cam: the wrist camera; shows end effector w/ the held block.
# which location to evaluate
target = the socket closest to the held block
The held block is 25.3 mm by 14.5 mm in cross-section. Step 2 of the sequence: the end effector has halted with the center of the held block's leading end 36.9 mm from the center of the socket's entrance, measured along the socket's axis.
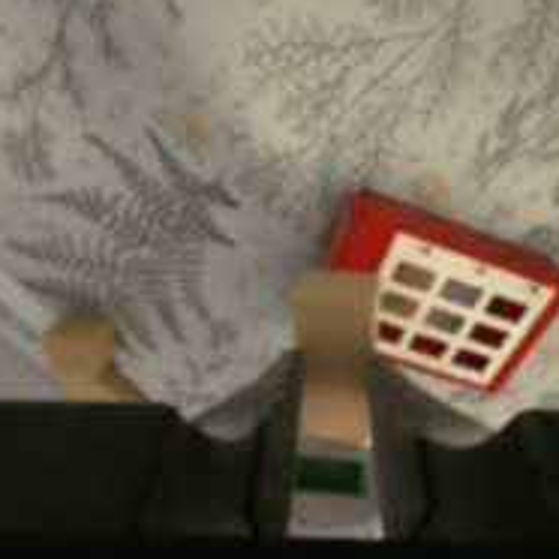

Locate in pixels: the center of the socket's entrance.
[329, 475]
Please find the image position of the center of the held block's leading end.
[339, 425]
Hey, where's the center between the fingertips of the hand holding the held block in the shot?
[335, 341]
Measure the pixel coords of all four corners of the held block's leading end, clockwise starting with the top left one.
[313, 407], [371, 415], [367, 445], [306, 435]
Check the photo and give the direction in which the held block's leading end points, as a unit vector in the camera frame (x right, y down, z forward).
[0.07, 0.67, 0.74]
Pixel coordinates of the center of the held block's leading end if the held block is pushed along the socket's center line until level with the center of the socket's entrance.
[328, 483]
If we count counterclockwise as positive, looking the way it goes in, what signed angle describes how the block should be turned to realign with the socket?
10°
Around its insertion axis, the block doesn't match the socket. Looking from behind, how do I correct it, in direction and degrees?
Counter-clockwise by 10°
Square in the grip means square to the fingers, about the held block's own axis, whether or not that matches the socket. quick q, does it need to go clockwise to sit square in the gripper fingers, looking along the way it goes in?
no
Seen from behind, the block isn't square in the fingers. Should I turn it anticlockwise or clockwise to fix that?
anticlockwise
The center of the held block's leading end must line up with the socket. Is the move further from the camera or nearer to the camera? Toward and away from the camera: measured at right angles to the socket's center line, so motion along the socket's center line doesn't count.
Further
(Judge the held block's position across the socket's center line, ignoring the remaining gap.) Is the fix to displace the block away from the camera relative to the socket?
Yes
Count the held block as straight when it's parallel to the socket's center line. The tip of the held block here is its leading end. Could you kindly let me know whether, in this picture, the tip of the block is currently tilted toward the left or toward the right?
The tip is tilted toward the right.
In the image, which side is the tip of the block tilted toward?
Right
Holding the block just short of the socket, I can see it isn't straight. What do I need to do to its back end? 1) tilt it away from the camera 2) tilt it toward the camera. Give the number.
1
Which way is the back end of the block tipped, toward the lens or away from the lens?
Toward the lens
